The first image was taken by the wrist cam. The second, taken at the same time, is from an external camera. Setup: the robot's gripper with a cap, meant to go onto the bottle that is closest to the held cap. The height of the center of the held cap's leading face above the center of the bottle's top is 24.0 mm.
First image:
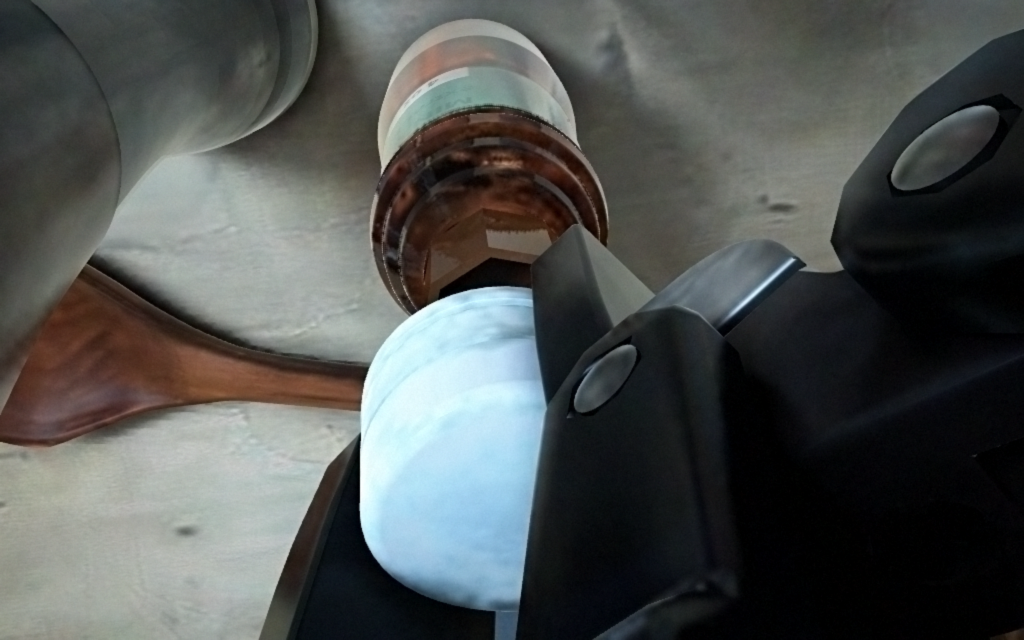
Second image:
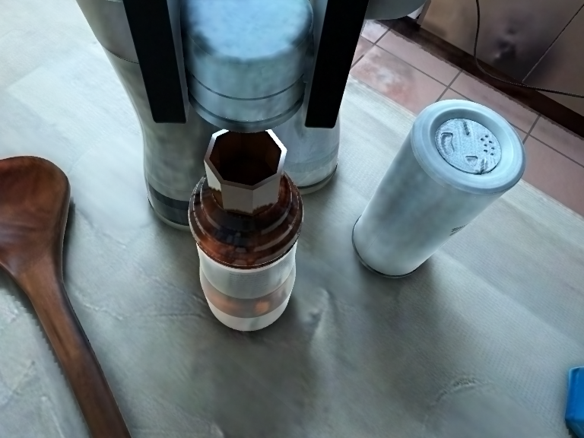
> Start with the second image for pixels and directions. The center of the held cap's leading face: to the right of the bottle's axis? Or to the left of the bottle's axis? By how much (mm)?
0 mm
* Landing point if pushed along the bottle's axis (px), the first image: [485, 308]
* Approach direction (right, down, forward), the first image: [-0.08, -0.45, 0.89]
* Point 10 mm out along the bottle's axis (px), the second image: [245, 133]
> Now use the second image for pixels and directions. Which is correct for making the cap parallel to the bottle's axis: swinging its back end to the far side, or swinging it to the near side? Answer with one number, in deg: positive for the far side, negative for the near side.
2
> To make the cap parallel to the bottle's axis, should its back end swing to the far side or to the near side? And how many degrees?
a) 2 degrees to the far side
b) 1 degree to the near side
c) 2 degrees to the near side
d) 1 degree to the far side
a
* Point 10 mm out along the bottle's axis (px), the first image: [510, 362]
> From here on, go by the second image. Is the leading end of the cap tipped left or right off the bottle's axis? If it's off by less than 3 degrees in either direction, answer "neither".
neither
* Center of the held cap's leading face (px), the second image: [246, 83]
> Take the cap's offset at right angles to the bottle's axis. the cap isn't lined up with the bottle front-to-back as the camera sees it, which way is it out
back, away from the camera
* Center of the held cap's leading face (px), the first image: [496, 401]
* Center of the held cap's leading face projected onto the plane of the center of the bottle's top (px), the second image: [247, 143]
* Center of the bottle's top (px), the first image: [505, 327]
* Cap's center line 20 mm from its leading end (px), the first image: [519, 523]
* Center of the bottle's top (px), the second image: [246, 154]
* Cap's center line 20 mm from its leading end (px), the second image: [247, 12]
